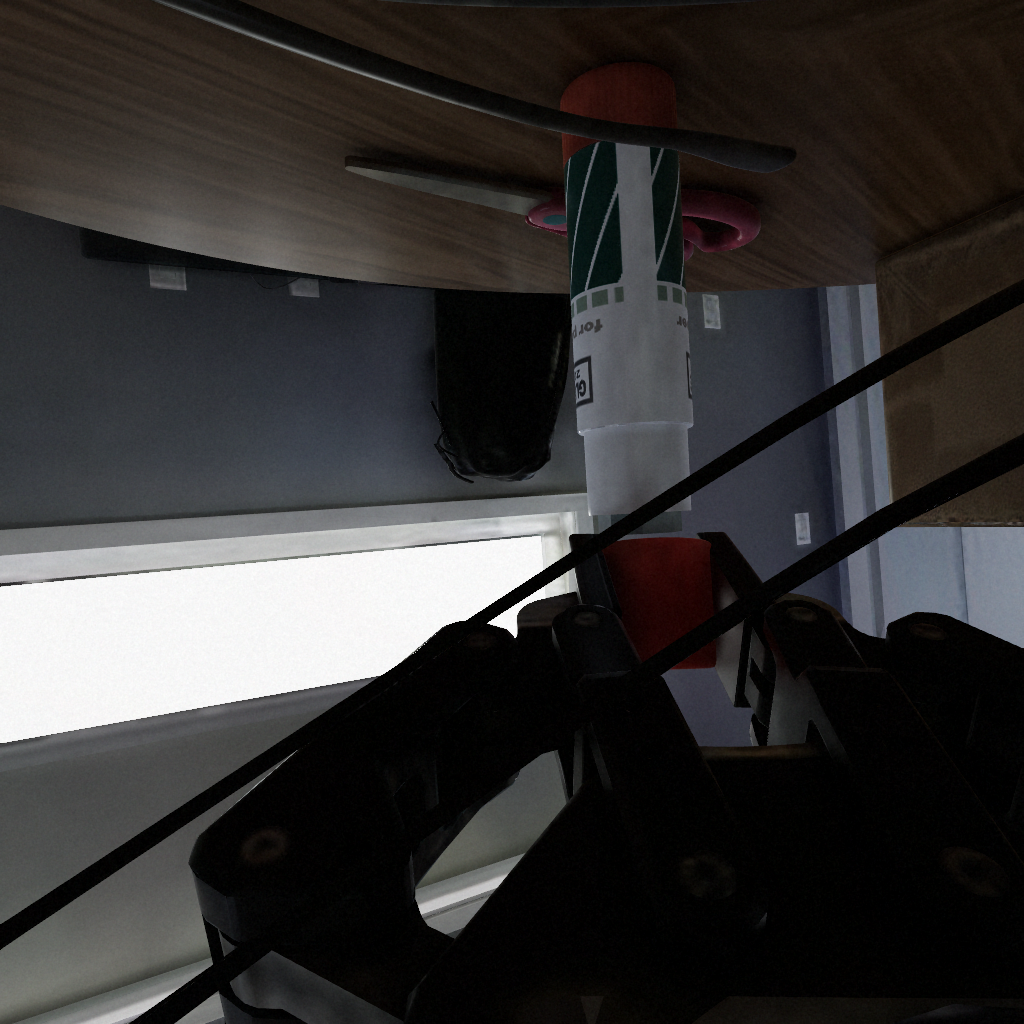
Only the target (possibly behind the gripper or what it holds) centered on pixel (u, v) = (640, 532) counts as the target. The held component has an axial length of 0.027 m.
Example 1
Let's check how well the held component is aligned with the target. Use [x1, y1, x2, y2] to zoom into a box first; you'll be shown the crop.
[550, 450, 760, 660]
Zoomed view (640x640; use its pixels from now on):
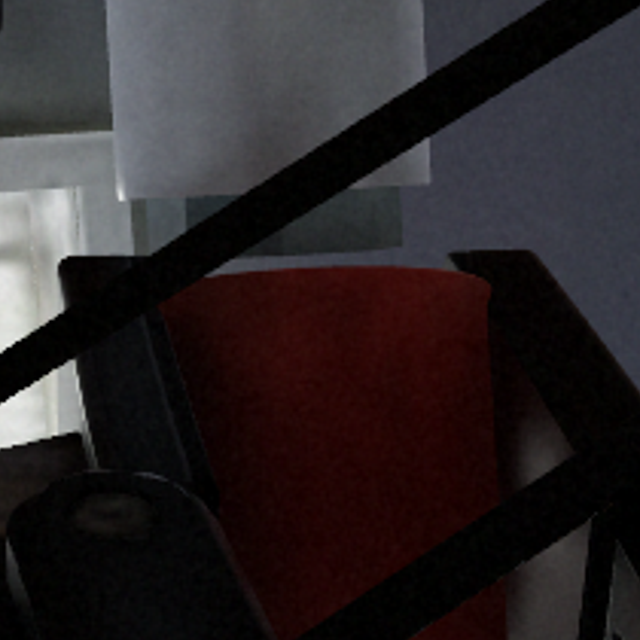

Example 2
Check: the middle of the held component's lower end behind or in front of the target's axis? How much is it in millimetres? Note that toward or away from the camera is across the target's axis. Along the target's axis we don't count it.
Can't tell exactly from this view: probably between 27.0 mm in front and 3.0 mm behind. I'd look again from closer, or from another side.

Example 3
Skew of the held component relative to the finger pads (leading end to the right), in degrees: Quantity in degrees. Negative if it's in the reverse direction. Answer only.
0

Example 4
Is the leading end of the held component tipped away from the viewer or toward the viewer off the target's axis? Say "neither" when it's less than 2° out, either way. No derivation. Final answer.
away

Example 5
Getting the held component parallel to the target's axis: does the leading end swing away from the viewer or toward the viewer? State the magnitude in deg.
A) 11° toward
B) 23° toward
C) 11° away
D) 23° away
A

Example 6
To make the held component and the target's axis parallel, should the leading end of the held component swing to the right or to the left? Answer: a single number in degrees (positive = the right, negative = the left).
0

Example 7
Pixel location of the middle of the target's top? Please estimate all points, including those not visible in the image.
(275, 252)

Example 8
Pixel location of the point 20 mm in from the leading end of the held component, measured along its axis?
(321, 573)

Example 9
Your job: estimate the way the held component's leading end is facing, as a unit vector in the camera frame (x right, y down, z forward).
[-0.02, -0.98, 0.20]

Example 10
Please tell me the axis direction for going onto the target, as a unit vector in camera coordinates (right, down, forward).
[-0.05, -1.00, 0.01]

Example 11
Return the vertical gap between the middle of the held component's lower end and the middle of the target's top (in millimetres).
3.0 mm

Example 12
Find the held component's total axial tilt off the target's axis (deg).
11°
